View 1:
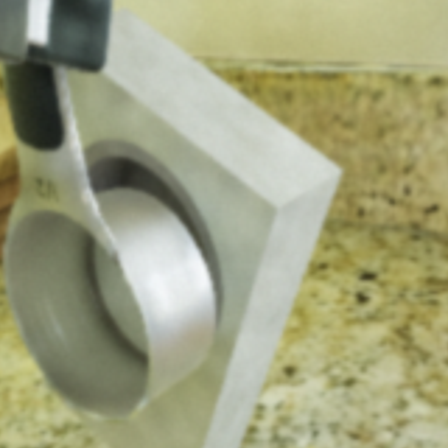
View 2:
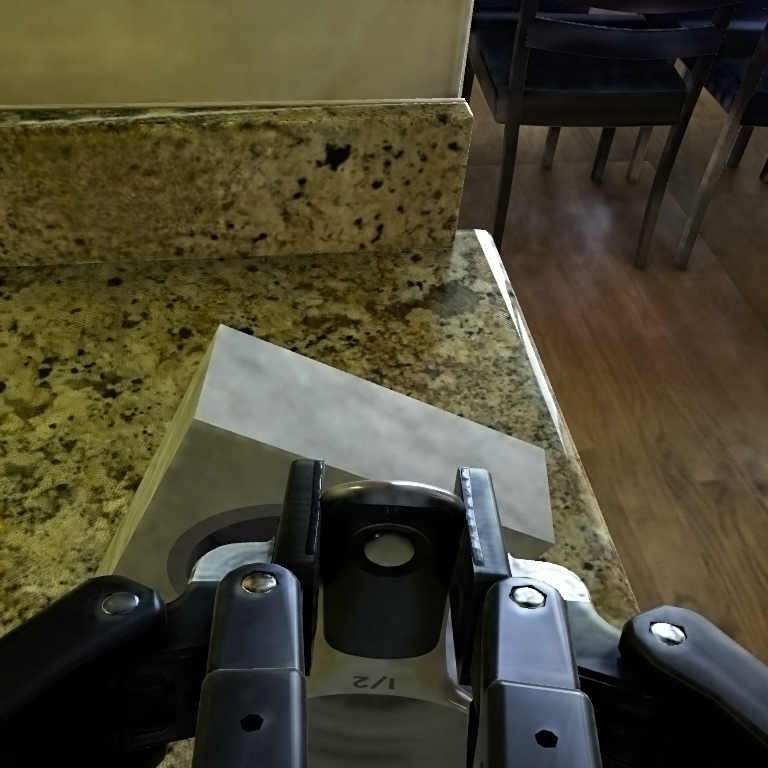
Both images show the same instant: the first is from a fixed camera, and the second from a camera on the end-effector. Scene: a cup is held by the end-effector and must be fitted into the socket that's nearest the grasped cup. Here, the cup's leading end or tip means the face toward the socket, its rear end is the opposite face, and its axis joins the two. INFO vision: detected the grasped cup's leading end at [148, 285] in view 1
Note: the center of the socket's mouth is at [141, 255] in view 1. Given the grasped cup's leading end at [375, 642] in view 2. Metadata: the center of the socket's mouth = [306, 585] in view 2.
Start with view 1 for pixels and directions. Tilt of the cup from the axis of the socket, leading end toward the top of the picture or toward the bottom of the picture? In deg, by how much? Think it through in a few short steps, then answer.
Leading end at [148, 285]
30 mm back along its center line: [84, 315]
If it were straight, that would be at [84, 323]
The difference has a component of 7.0 px toward the top of the picture
At about 3.16 px/mm, that's 7.0 / 3.16 = 2.2 mm
Its rear end leans asin(2.2 / 30) = 4° that way, so its leading end points toward the bottom of the picture
Final answer: 4 degrees down
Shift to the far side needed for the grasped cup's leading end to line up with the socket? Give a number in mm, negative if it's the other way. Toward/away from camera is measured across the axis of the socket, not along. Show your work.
View 1: leading end at [148, 285], socket at [141, 255]
View 2: leading end at [375, 642], socket at [306, 585]
Let g be the gap along the axis, d the offset away from view 1's camera, and s the offset downward in view 1
s ≈ 10.4 mm
In view 1 it looks 2.6 mm out along the axis: 0.81 g + 0.58 d - 0.01 s = 2.6
In view 2 it looks 21.1 mm across the axis (right is positive): -0.82 d + 0.57 s = 21.1
Solving: g = 16.6 mm, d = -18.5 mm
Final answer: 18.5
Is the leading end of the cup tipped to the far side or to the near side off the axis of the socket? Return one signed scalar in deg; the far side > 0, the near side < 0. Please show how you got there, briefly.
Leading end at [148, 285]
30 mm back along its center line: [84, 315]
If it were straight, that would be at [84, 323]
The difference has a component of 2.6 px to the near side
At about 1.52 px/mm, that's 2.6 / 1.52 = 1.7 mm
Its rear end leans asin(1.7 / 30) = 3° that way, so its leading end points to the far side
Final answer: 3
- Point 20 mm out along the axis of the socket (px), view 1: [102, 277]
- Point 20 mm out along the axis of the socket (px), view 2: [298, 649]
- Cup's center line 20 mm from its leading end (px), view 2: [372, 709]
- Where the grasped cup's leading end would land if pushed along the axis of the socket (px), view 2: [378, 589]
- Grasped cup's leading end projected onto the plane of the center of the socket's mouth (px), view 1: [181, 266]
